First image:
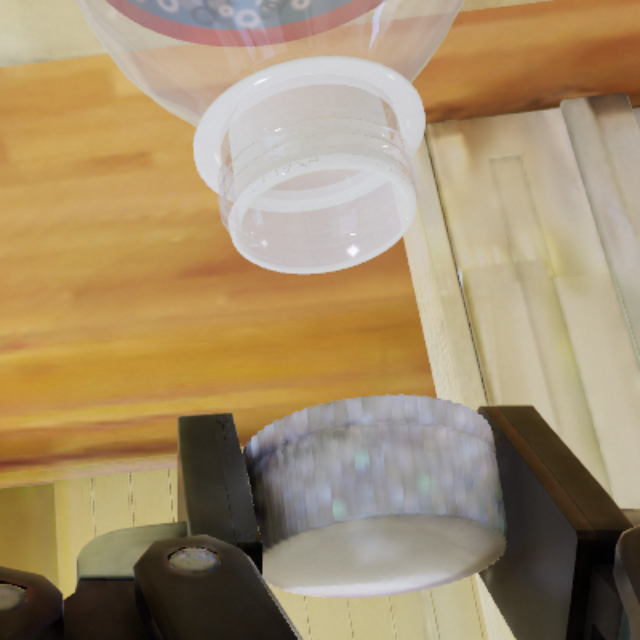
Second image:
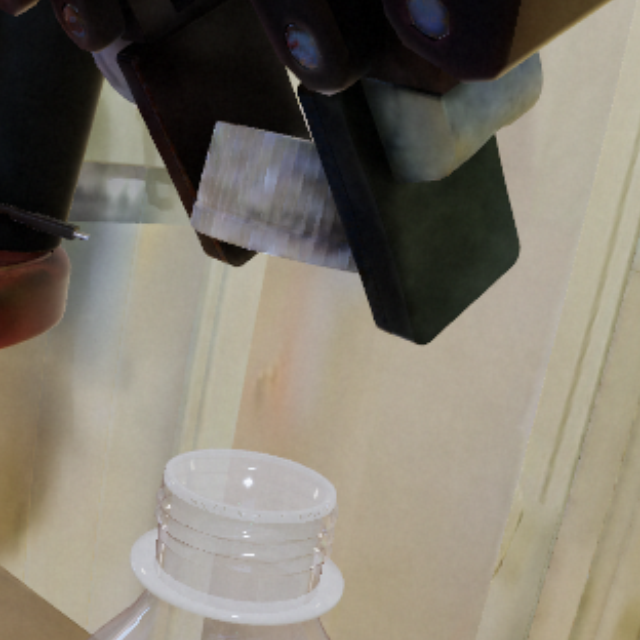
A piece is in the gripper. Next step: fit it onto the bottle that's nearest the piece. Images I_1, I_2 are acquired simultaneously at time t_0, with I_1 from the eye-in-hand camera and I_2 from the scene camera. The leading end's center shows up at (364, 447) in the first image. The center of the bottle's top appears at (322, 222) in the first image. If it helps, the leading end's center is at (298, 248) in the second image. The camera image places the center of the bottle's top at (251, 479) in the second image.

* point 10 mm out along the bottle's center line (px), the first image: (333, 284)
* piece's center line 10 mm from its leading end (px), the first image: (374, 524)
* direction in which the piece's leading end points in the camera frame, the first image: [-0.04, -0.89, 0.46]
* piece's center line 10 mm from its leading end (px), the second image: (317, 177)
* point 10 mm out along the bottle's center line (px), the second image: (263, 412)
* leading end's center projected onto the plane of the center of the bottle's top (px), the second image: (256, 476)
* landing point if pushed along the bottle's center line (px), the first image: (327, 228)
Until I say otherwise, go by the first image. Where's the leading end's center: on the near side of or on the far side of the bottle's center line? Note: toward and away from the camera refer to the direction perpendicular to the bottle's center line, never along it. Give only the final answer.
far side
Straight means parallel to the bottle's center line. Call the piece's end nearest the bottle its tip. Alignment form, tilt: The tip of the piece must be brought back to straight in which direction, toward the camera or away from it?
The tip must be brought back 2° away from the camera.
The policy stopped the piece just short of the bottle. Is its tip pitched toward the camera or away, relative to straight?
Its tip is pitched toward the camera.
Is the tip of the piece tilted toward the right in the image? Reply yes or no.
yes
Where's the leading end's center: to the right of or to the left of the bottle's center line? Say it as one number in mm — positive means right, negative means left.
0.4
